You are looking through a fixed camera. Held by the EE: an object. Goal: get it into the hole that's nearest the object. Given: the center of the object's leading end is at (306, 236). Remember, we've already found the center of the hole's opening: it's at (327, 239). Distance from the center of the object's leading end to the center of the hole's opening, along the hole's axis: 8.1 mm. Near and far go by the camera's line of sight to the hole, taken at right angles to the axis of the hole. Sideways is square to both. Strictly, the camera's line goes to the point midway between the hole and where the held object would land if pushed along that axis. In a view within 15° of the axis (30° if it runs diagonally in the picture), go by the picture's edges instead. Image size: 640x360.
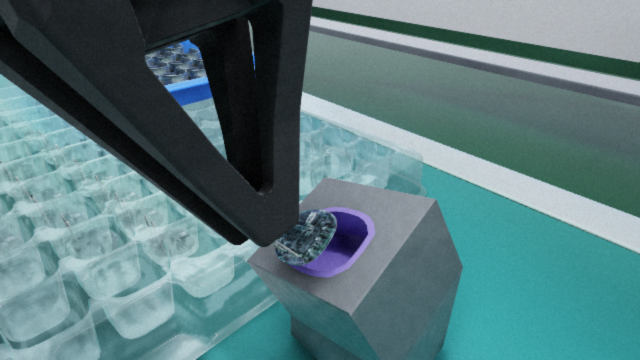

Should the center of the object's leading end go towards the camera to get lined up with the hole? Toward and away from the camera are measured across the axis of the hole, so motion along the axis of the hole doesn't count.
no

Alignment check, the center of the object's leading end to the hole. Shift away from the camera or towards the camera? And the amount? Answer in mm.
3.0 mm away

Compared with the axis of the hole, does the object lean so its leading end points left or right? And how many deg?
10 deg right

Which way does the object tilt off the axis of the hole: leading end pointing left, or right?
right
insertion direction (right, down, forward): [0.43, 0.74, 0.52]
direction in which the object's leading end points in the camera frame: [0.58, 0.65, 0.49]
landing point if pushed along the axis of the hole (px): (316, 252)
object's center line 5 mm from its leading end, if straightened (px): (299, 226)
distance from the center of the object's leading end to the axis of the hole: 6.3 mm
